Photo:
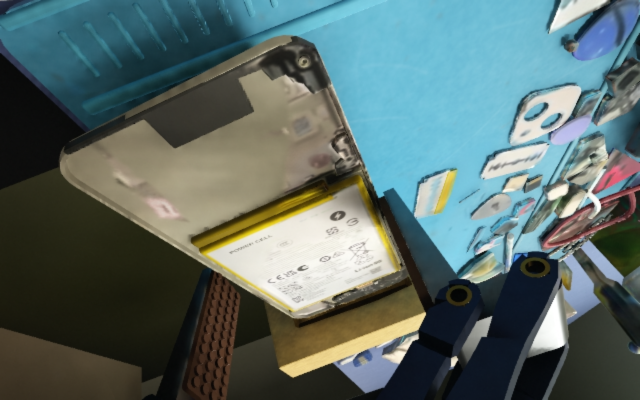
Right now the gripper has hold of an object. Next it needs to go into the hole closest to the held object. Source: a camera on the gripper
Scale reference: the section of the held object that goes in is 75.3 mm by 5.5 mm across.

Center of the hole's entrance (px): (353, 301)
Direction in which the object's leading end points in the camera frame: [0.33, 0.51, 0.80]
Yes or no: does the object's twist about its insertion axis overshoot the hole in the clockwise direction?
Yes
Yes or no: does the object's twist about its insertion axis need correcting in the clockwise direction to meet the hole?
No
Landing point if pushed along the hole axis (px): (353, 301)
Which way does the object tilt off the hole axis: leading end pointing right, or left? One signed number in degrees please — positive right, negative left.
10
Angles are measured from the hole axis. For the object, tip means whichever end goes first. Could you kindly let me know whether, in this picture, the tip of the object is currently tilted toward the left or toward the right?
The tip is tilted toward the right.
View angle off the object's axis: 22 degrees
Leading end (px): (351, 297)
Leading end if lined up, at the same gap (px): (351, 297)
